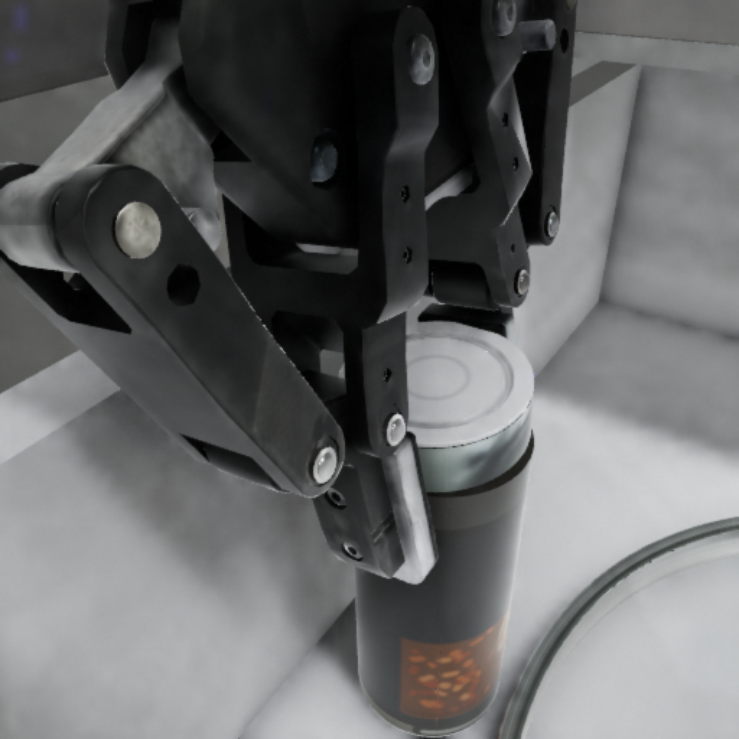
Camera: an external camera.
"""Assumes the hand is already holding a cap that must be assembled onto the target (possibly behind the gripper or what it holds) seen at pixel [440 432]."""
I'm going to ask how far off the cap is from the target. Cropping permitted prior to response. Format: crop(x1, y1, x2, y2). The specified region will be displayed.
crop(280, 280, 600, 600)
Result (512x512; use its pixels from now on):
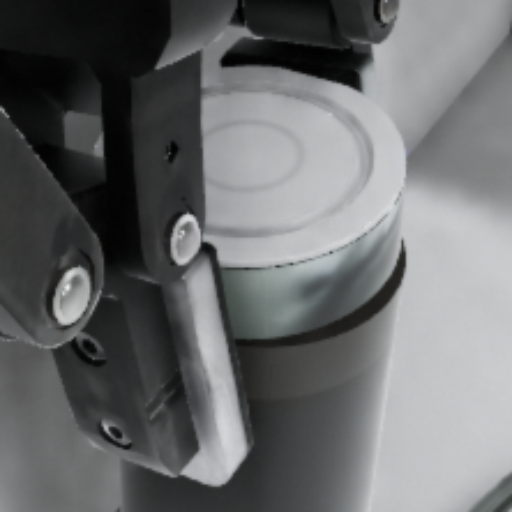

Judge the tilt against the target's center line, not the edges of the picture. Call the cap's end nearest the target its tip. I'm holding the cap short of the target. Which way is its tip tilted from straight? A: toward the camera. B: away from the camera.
B

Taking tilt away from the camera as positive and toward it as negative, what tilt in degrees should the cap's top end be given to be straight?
+3.8°

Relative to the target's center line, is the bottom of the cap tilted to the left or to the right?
right

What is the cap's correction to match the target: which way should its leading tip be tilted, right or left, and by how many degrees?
Left, 3.4 degrees
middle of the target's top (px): [256, 243]
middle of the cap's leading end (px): [249, 227]
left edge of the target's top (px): [108, 235]
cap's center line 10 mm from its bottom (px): [247, 170]
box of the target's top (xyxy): [109, 158, 405, 347]
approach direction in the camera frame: [0.02, 0.83, 0.56]
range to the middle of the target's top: 16.0 cm
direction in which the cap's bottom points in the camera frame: [0.08, 0.79, 0.61]
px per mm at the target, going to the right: 7.4
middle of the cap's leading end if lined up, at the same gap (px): [256, 229]
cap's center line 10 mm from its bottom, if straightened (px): [252, 167]
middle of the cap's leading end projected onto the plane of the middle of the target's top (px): [248, 241]
